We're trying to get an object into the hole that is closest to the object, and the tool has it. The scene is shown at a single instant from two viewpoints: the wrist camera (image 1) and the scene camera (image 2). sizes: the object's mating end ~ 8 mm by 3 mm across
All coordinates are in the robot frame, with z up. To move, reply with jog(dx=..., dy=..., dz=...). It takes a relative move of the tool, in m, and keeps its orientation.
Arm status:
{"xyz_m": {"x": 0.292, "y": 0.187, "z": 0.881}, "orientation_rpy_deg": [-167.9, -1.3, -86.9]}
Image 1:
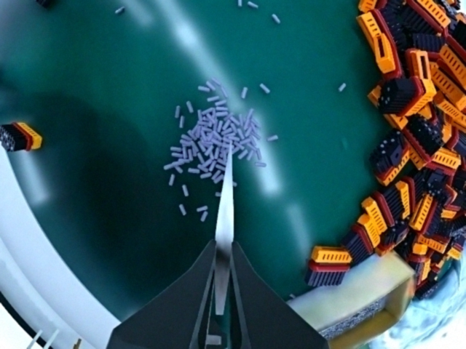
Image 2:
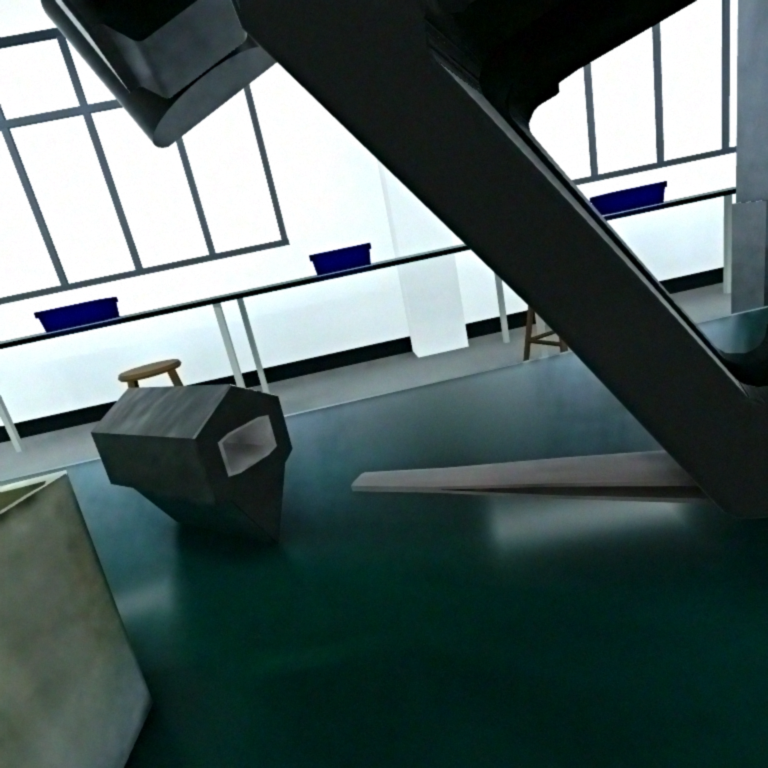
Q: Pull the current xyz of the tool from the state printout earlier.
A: {"x": 0.292, "y": 0.187, "z": 0.881}
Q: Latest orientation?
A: [-167.9, -1.3, -86.9]
